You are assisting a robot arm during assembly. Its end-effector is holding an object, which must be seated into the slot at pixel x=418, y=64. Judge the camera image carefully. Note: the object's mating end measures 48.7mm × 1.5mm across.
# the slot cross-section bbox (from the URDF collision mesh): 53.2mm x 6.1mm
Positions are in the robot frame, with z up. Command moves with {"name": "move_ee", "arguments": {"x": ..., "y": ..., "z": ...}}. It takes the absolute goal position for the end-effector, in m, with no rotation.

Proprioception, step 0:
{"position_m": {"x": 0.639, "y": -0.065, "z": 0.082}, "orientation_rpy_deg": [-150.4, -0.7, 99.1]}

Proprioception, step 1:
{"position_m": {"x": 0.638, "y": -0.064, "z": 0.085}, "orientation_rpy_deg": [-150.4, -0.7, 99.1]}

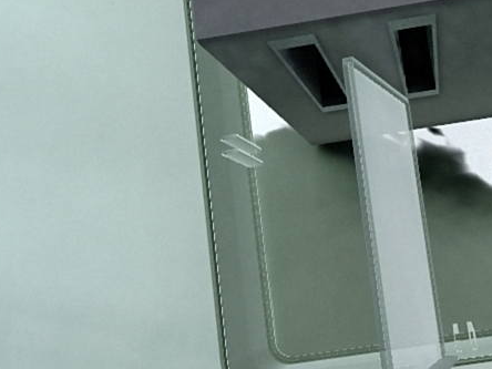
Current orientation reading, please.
[-150.4, -0.7, 99.1]
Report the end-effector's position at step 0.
{"x": 0.639, "y": -0.065, "z": 0.082}
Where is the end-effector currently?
{"x": 0.638, "y": -0.064, "z": 0.085}
